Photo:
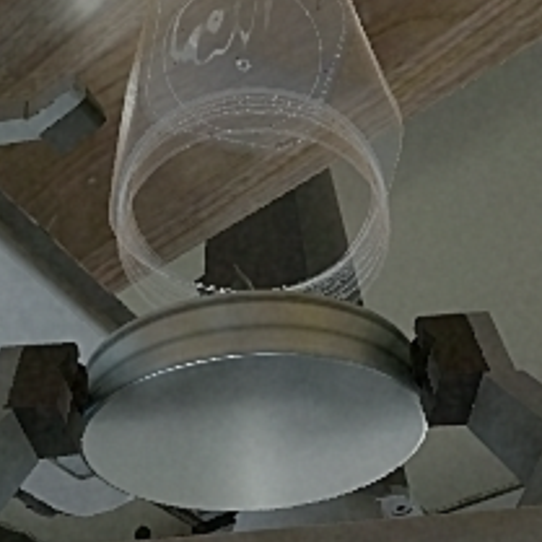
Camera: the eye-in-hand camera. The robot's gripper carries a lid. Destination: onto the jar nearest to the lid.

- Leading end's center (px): [252, 392]
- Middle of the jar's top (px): [256, 249]
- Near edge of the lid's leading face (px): [245, 288]
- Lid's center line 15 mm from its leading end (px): [255, 448]
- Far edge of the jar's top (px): [260, 341]
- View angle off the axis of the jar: 40 degrees
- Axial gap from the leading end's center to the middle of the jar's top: 37 mm
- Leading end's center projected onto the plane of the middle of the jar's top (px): [247, 292]

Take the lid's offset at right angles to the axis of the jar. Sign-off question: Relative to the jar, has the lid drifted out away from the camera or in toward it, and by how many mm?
Out away from the camera, 16 mm

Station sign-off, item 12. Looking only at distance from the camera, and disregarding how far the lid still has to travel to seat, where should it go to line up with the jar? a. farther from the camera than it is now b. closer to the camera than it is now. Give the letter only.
b

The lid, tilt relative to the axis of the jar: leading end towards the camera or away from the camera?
Towards

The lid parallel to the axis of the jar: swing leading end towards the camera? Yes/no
No

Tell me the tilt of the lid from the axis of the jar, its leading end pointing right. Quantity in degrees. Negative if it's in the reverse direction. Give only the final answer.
0
